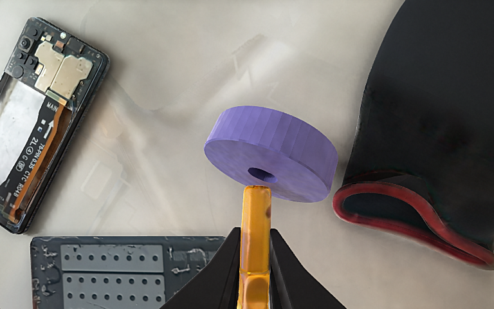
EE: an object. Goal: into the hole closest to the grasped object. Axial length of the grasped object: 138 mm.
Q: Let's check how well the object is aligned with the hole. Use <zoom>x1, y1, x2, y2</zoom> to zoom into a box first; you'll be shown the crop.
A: <zoom>180, 130, 330, 280</zoom>
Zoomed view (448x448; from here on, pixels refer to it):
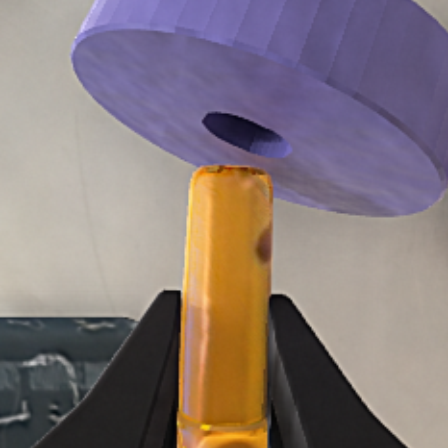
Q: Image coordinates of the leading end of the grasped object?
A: (231, 165)
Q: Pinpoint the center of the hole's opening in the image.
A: (246, 135)
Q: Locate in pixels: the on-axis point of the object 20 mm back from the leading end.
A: (226, 302)
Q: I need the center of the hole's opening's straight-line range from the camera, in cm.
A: 10.2 cm
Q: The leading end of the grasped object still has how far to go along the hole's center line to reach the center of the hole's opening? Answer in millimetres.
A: 2.5 mm
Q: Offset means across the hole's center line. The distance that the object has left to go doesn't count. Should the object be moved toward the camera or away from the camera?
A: toward the camera
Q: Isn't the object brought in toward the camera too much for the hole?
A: No
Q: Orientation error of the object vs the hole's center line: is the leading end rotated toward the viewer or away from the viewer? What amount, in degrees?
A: 14° toward
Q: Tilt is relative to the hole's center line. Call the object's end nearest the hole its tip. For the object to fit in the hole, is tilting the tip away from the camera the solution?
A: Yes
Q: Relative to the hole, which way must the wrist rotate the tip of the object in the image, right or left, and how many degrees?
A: Right, 19 degrees
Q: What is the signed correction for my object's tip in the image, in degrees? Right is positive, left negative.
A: 19°
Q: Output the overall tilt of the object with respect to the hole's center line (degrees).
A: 23
